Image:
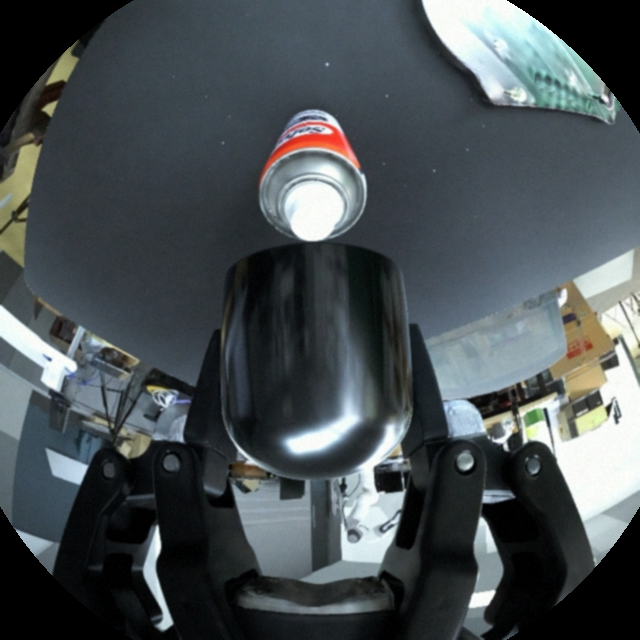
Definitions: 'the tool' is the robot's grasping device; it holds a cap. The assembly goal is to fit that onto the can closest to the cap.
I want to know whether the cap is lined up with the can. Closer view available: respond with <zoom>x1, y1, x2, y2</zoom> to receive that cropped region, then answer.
<zoom>120, 160, 480, 520</zoom>
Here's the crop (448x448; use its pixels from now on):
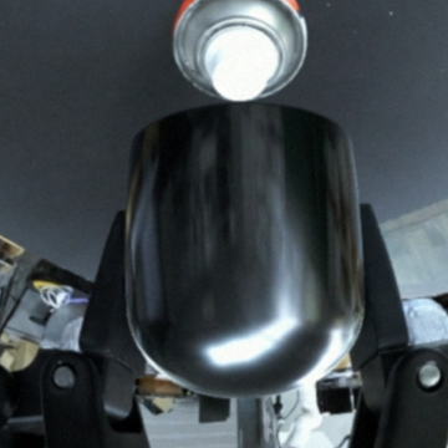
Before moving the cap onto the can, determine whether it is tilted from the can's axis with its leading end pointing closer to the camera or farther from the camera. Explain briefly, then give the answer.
If it were straight, the cap would be seen about 46° from end-on
It's seen about 69° from end-on
Its back end leans 69 - 46 = 23° farther from the camera, so its leading end points closer to the camera
Final answer: closer
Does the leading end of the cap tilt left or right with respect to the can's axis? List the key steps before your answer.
Leading end at [240, 158]
50 mm back along its center line: [248, 372]
If it were straight, that would be at [243, 384]
The difference has a component of 6.9 px right
At about 5.13 px/mm, that's 6.9 / 5.13 = 1.3 mm
Its back end leans asin(1.3 / 50) = 1° that way, so its leading end points left
Final answer: left
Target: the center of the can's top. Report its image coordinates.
[239, 80]
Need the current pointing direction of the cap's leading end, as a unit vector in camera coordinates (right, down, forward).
[-0.04, -0.97, 0.24]
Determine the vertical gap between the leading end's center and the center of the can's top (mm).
33.7 mm
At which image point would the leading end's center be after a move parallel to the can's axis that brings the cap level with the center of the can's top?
[240, 82]
